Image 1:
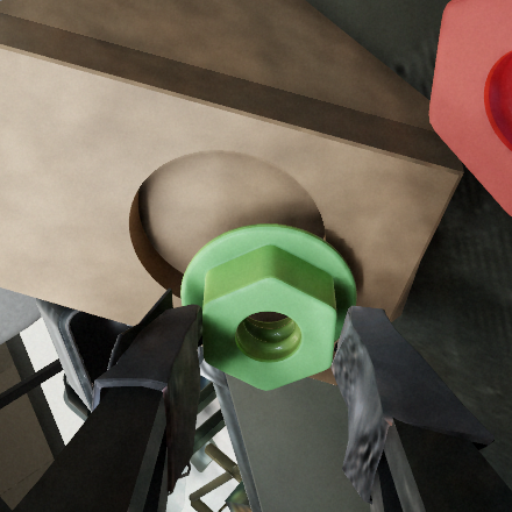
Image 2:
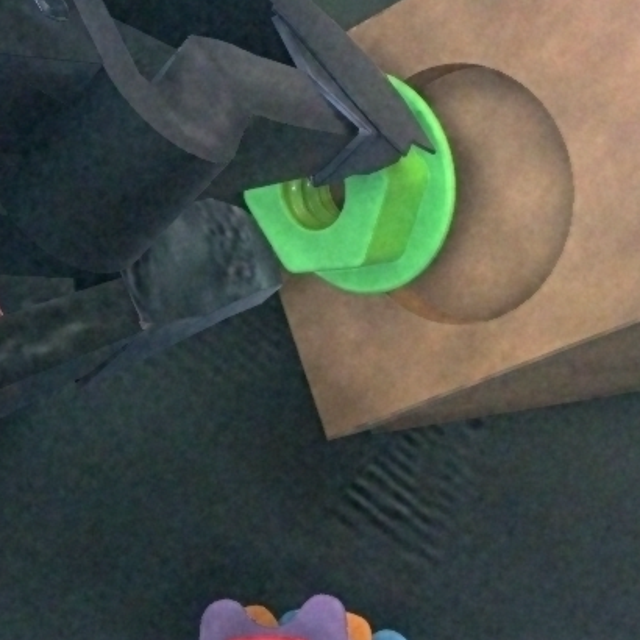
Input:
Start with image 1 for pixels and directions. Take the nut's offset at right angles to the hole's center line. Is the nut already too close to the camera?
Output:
No
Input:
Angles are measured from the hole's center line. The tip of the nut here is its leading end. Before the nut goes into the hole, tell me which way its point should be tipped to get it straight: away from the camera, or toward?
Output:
Toward
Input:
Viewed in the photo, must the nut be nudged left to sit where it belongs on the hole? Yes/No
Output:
Yes
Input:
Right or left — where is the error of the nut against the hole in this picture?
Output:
Right
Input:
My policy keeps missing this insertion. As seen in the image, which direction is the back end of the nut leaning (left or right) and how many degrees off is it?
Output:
Right, 6 degrees
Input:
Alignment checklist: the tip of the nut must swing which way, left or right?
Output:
right
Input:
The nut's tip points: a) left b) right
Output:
a
